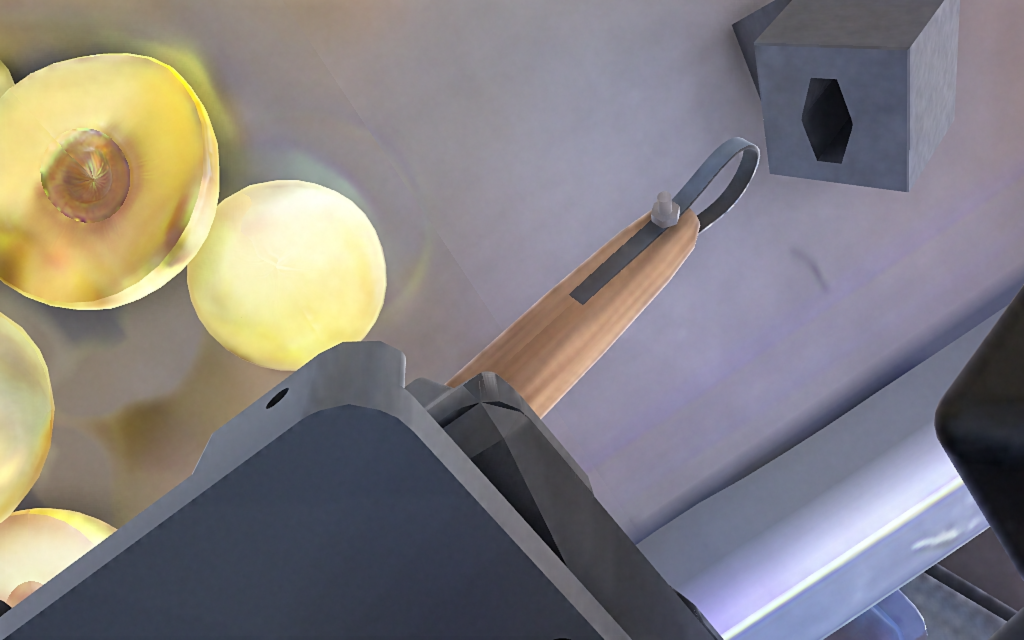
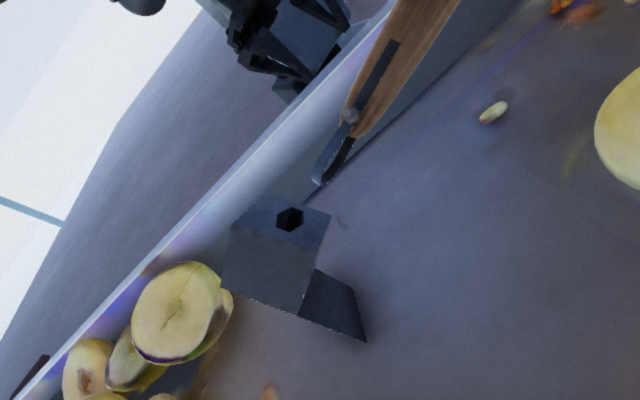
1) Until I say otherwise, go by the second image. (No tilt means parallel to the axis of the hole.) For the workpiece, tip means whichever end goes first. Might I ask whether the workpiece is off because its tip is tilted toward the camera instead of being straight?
Yes
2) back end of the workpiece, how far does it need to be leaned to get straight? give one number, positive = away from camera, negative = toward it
-5.1°
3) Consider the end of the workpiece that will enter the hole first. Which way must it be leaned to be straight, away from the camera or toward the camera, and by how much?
Away from the camera, 5.1°
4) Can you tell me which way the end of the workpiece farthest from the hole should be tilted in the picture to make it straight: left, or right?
Left
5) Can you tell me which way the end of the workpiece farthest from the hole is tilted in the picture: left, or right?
Right
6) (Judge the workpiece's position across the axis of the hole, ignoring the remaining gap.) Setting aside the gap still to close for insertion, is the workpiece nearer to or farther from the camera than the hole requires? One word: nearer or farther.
nearer
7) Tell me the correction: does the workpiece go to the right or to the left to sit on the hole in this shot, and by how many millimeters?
To the left, 7 millimeters
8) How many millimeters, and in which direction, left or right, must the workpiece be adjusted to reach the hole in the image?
7 mm, left
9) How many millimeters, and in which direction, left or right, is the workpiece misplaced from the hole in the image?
7 mm, right
